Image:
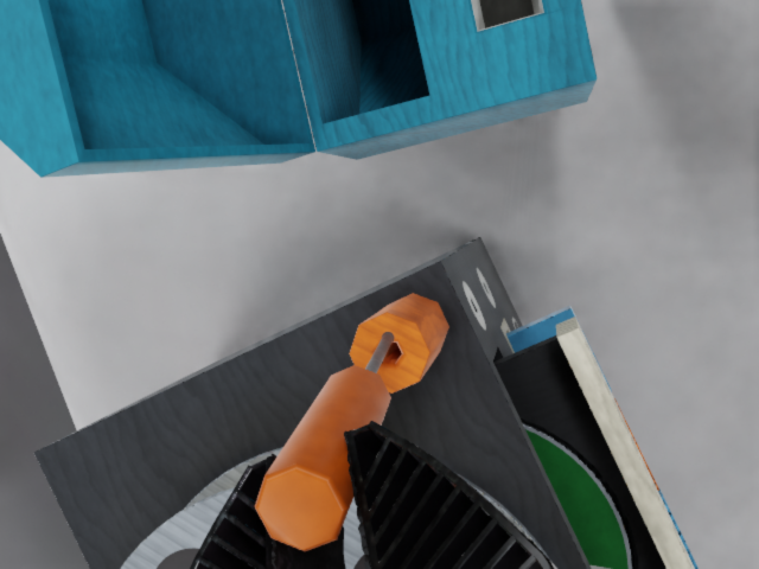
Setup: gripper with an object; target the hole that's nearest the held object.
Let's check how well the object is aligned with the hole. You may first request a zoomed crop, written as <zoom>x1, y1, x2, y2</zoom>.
<zoom>320, 260, 440, 380</zoom>
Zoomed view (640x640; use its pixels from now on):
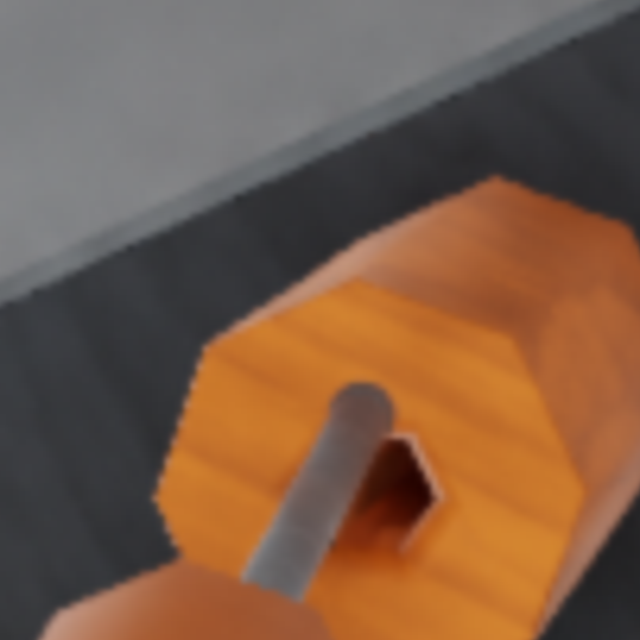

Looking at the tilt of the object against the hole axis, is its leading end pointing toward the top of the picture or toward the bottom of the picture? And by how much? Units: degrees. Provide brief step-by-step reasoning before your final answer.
Leading end at (366, 405)
30 mm back along its center line: (273, 586)
If it were straight, that would be at (233, 523)
The difference has a component of 61.9 px toward the bottom of the picture
At about 21.37 px/mm, that's 61.9 / 21.37 = 2.9 mm
Its back end leans asin(2.9 / 30) = 6° that way, so its leading end points toward the top of the picture
Answer: up, 6°

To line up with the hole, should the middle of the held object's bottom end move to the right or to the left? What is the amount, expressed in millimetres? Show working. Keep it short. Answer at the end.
Leading end at (366, 405), hole at (367, 495)
Gap along the axis ≈ 2.7 mm
Pushed straight in, it lands at (377, 396)
Its miss has a component of 9.9 px to the right
Scale that way ≈ 18.32 px/mm
Offset = 9.9 / 18.32 = 0.5 mm
Answer: left, 0.5 mm

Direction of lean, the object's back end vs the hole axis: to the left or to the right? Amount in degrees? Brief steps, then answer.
Leading end at (366, 405)
30 mm back along its center line: (273, 586)
If it were straight, that would be at (233, 523)
The difference has a component of 39.1 px to the right
At about 21.44 px/mm, that's 39.1 / 21.44 = 1.8 mm
Its back end leans asin(1.8 / 30) = 3° that way, so its leading end points to the left
Answer: right, 3°

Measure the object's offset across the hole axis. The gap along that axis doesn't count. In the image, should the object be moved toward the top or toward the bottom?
Bottom
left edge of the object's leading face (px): (333, 405)
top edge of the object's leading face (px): (366, 373)
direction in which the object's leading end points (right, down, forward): [0.15, -0.21, 0.97]
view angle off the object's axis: 18°
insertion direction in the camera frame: [0.21, -0.11, 0.97]
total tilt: 7°
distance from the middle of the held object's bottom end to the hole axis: 5.5 mm
